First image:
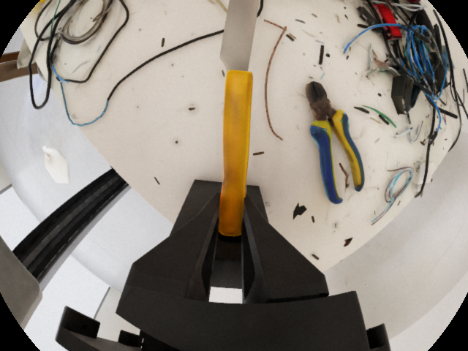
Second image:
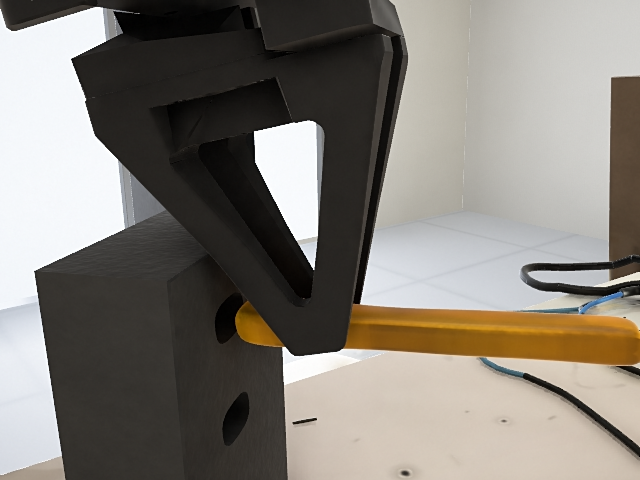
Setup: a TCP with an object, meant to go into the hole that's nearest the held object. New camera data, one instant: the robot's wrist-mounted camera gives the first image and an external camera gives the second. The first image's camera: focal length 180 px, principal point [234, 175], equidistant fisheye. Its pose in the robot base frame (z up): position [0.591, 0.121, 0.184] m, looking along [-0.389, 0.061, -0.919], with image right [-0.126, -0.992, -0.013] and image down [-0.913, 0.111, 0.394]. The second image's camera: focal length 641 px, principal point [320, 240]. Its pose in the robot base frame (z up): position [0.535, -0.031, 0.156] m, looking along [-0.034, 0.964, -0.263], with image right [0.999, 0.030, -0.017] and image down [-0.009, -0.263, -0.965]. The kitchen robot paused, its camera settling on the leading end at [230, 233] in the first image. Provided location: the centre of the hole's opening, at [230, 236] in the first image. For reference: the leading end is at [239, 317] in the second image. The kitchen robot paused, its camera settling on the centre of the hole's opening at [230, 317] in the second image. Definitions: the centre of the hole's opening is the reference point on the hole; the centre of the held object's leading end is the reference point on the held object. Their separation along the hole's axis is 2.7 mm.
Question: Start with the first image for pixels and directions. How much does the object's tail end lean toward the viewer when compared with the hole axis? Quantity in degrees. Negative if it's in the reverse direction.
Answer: 0
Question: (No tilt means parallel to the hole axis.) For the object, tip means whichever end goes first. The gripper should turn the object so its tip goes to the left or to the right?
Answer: So the tip goes to the left.
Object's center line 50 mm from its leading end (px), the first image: [234, 166]
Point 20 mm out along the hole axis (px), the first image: [234, 214]
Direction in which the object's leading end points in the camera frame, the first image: [-0.06, 0.92, 0.40]
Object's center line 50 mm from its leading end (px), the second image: [420, 329]
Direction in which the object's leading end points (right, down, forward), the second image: [-0.98, -0.04, 0.21]
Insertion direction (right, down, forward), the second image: [-0.96, -0.05, 0.26]
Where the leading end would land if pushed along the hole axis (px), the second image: [230, 317]
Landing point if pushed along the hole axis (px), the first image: [230, 236]
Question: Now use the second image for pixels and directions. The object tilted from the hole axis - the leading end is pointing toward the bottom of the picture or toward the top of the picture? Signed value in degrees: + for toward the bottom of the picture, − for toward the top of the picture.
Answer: 1
